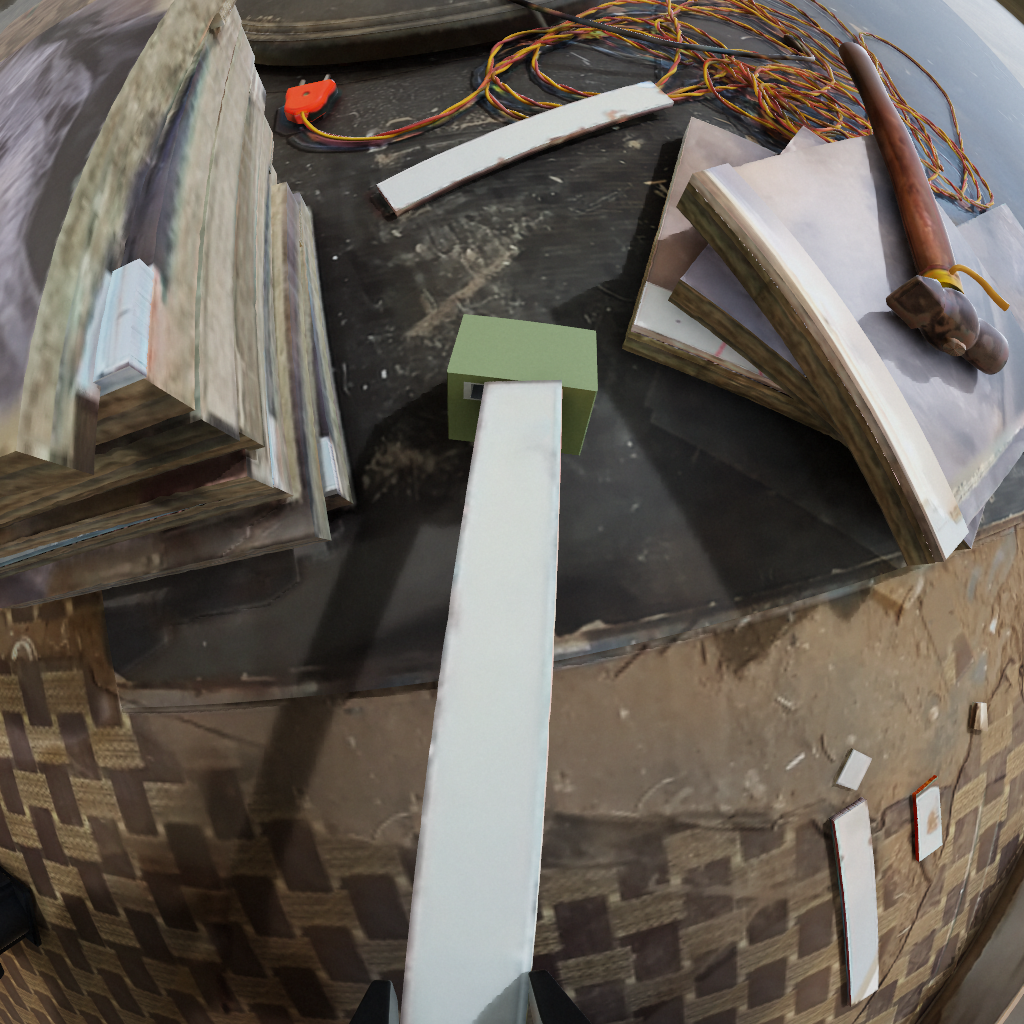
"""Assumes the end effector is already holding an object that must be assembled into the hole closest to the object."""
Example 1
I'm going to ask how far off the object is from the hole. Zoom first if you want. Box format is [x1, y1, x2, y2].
[370, 260, 760, 650]
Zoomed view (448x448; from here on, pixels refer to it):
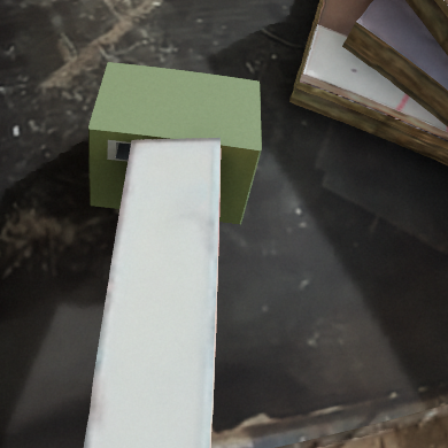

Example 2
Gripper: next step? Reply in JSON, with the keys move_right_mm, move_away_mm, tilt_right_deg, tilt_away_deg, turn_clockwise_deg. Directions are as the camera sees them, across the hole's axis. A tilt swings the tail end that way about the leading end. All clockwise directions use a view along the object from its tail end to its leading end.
{"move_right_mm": -4.6, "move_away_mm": 6.0, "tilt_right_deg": -1, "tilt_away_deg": 0, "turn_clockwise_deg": 11}

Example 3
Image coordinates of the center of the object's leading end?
(176, 145)

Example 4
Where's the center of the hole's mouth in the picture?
(160, 155)

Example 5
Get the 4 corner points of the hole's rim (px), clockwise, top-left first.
(116, 142), (206, 153), (203, 169), (115, 158)

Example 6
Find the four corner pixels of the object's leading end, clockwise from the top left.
(131, 139), (220, 137), (220, 151), (134, 153)

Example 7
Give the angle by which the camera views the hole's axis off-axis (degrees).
43

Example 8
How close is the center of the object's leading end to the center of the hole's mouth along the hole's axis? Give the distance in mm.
0.6 mm

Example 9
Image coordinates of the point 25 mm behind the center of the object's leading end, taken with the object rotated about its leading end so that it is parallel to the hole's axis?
(169, 203)

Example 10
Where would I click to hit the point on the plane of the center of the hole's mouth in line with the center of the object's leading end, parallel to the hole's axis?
(176, 144)

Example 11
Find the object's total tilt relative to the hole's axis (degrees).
1
